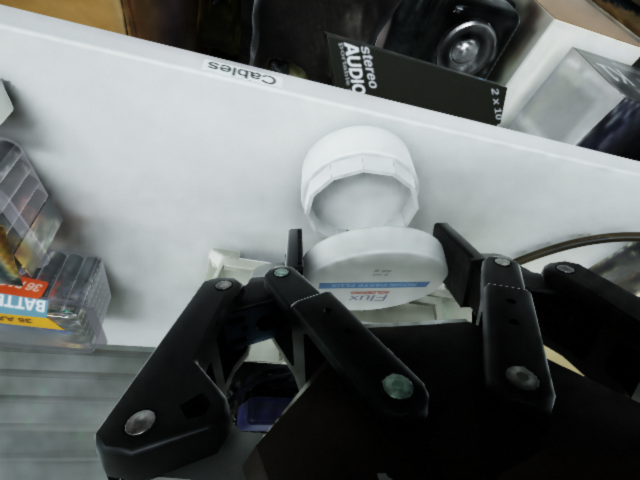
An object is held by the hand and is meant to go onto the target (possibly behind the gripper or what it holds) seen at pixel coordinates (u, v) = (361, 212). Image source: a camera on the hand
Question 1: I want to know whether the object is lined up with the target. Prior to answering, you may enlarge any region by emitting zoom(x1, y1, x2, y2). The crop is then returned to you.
zoom(310, 160, 520, 370)
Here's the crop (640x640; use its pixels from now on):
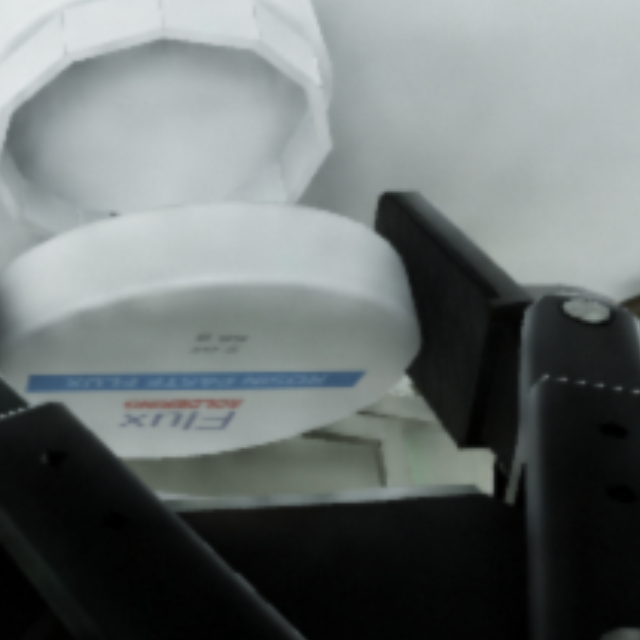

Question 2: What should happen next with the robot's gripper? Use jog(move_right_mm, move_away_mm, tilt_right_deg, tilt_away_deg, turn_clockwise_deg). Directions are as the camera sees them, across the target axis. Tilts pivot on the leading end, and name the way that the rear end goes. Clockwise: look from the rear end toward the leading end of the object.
jog(-0.7, -0.7, 0, -7, 0)
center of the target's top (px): (157, 159)
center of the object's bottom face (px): (183, 309)
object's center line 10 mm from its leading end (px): (192, 371)
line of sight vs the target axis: 49°

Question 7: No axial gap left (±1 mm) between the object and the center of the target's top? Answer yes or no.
no
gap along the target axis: 29 mm
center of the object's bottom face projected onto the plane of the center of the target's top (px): (162, 161)
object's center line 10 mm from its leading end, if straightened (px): (191, 367)
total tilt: 7°
